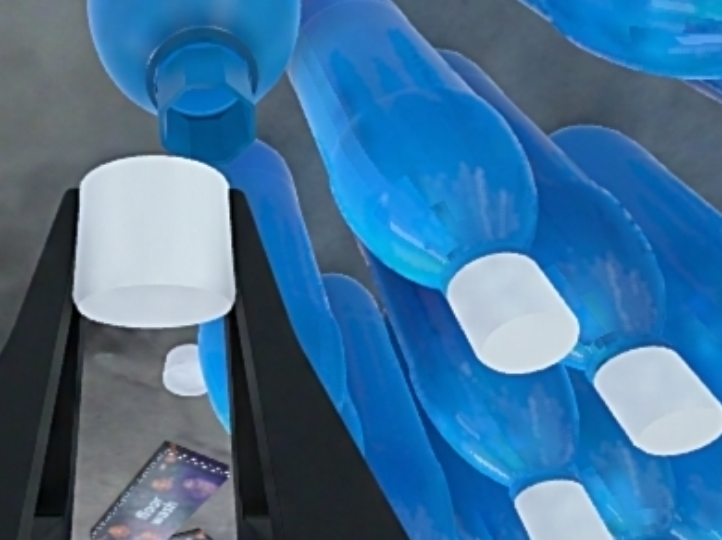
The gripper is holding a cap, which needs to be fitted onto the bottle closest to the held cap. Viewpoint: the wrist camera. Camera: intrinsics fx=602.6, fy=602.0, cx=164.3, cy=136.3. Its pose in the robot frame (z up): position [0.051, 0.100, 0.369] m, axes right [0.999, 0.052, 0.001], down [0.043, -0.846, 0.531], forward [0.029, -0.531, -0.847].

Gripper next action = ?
Swing the cap's tail end 26.2° nearer to the camera, pivoting on its leading end. Shift the cap 12.6 mm to the right and 1.1 mm further from the camera. Then push it straight on.
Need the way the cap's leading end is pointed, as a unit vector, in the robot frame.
[-0.04, 0.44, -0.90]
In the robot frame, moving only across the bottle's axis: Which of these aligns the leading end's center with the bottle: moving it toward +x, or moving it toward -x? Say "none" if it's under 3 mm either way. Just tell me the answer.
+x
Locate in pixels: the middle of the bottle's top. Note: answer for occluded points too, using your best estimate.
(207, 126)
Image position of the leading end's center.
(154, 192)
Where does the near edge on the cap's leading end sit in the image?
(148, 155)
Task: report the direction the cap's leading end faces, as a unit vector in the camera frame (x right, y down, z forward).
[-0.01, -0.85, 0.52]
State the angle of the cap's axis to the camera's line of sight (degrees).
63.6°
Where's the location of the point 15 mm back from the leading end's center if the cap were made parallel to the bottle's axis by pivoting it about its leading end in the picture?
(153, 241)
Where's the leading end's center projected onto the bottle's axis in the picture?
(215, 194)
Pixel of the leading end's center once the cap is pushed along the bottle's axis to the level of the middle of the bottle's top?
(155, 124)
